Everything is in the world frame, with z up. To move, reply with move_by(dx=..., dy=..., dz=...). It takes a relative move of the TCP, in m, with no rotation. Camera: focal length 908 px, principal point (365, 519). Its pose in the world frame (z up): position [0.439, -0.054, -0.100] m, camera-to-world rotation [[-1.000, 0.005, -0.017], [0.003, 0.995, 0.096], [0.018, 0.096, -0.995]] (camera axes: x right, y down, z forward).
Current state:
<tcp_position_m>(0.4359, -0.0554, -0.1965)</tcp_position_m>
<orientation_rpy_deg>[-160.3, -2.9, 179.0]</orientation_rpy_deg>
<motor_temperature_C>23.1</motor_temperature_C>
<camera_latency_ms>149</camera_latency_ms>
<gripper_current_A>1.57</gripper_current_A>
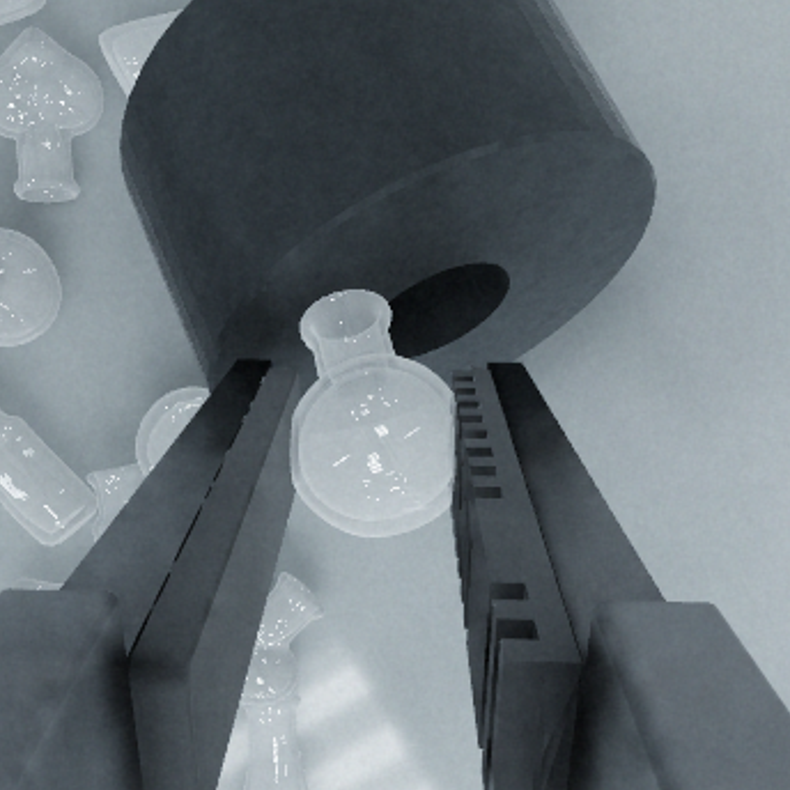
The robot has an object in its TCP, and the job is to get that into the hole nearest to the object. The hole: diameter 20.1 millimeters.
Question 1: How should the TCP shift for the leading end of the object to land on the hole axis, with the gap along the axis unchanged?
move_by(dx=-0.0123, dy=0.0003, dz=-0.0144)
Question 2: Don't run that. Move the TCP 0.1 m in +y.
move_by(dx=0.0000, dy=0.1000, dz=0.0000)
